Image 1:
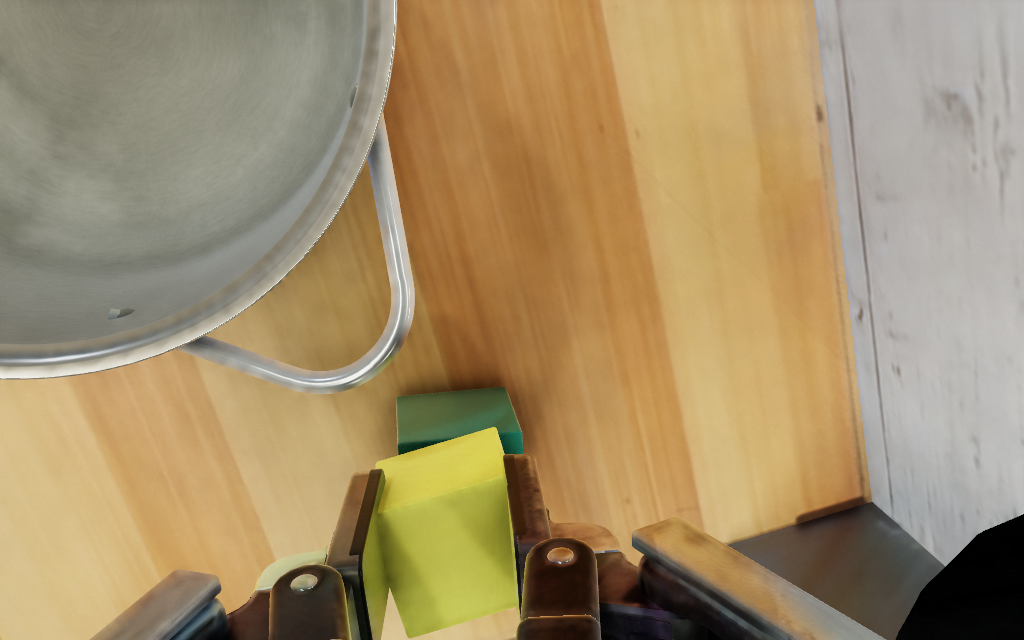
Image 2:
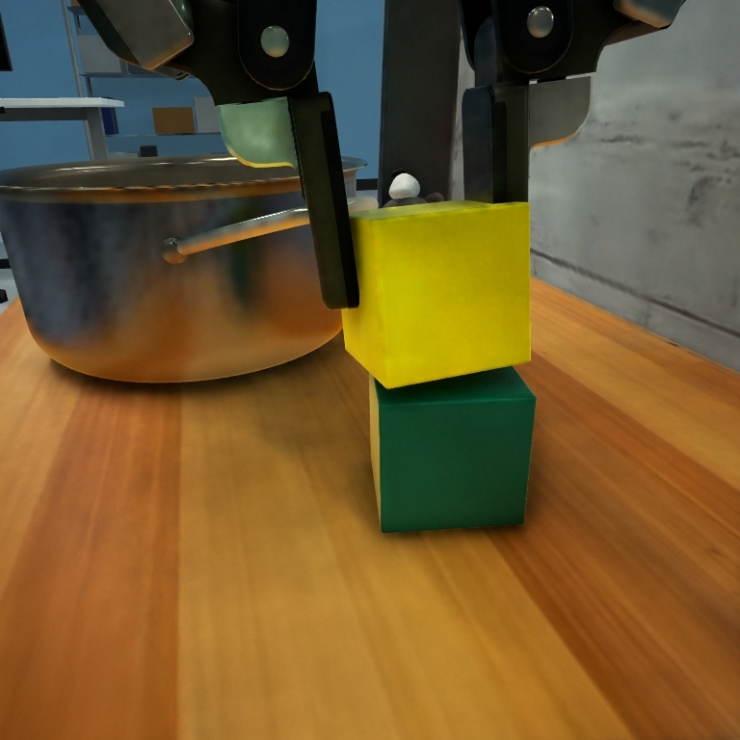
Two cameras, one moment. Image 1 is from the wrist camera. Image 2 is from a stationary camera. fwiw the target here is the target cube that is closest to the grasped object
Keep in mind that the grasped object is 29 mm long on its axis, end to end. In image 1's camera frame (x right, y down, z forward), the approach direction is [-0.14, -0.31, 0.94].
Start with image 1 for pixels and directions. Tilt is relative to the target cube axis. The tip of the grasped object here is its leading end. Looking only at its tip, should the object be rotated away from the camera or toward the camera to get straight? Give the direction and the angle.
Toward the camera, 6°
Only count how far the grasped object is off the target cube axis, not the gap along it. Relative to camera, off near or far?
Near
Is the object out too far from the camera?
No
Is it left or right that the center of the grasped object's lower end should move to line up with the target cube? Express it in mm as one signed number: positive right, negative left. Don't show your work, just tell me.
+2.6
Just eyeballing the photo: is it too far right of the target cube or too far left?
It's too far left.
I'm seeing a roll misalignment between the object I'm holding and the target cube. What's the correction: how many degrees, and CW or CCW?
13° CW
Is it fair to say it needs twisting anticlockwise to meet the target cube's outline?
No
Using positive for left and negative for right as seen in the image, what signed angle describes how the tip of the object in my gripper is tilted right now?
-3°
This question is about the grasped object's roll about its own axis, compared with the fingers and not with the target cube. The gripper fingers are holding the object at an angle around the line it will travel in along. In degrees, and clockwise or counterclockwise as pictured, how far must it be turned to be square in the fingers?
11 degrees, clockwise
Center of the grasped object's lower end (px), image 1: (453, 498)
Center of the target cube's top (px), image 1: (464, 493)
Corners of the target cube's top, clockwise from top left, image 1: (396, 443), (523, 431), (527, 540), (406, 554)
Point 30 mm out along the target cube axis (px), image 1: (477, 566)
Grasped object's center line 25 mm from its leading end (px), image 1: (455, 549)
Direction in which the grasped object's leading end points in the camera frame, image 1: [-0.08, -0.22, 0.97]
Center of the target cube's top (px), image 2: (444, 369)
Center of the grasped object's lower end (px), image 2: (431, 356)
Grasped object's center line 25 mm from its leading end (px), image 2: (423, 231)
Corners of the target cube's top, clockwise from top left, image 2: (367, 346), (496, 341), (538, 397), (378, 405)
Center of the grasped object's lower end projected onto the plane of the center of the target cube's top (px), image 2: (430, 368)
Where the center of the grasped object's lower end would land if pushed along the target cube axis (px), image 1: (452, 492)
